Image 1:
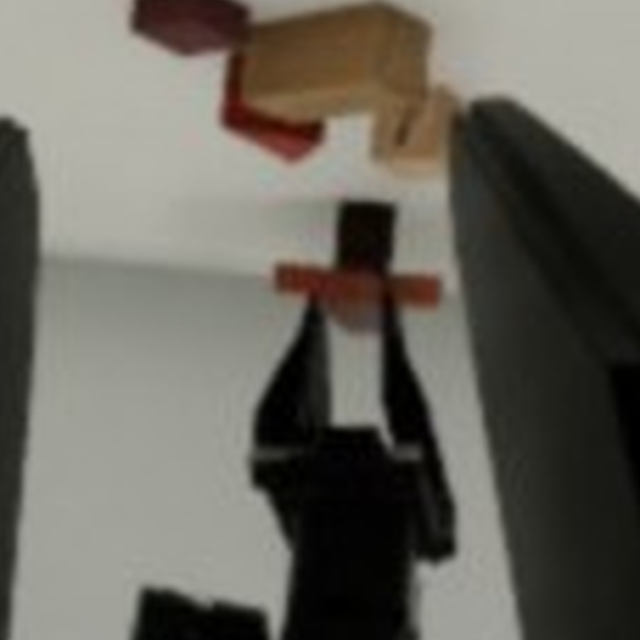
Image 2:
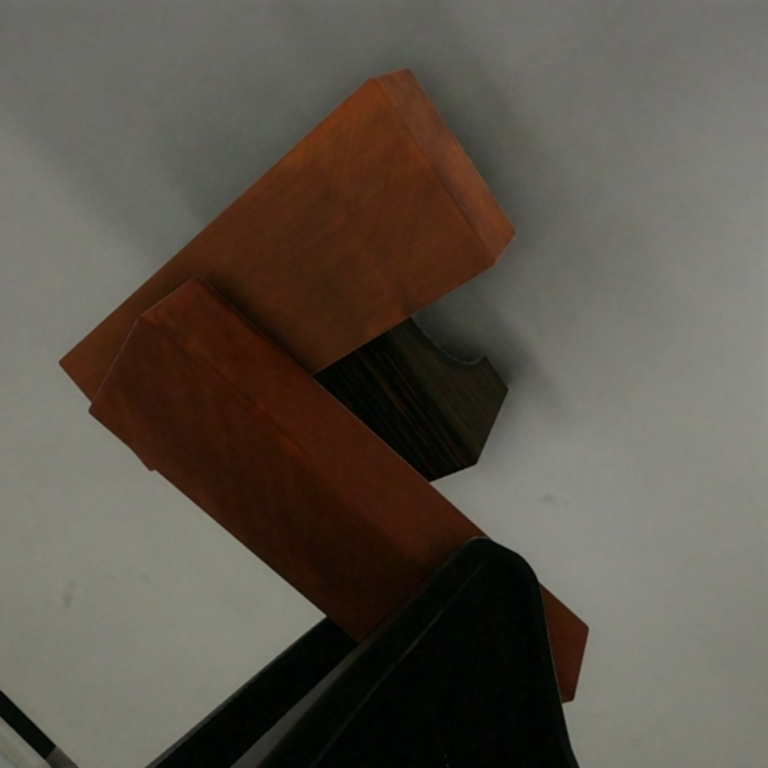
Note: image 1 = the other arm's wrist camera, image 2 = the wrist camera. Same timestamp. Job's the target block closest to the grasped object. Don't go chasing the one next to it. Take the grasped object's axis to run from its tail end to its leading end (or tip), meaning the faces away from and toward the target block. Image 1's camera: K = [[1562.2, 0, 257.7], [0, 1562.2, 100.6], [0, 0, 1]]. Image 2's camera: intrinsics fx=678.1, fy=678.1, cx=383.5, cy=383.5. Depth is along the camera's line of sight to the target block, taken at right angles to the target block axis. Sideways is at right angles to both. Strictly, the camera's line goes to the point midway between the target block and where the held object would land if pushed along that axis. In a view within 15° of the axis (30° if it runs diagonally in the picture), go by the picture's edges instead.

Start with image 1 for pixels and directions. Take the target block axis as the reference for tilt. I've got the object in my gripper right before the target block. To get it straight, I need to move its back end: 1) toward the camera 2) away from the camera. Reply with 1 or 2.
2
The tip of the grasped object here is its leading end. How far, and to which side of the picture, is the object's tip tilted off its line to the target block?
5° to the left
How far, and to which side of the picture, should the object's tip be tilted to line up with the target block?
5° to the right
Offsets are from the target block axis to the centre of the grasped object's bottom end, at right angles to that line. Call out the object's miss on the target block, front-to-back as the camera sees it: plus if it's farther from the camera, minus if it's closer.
-5.1 mm
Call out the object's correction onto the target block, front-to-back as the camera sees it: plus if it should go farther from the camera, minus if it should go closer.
+5.1 mm
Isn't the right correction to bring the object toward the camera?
No
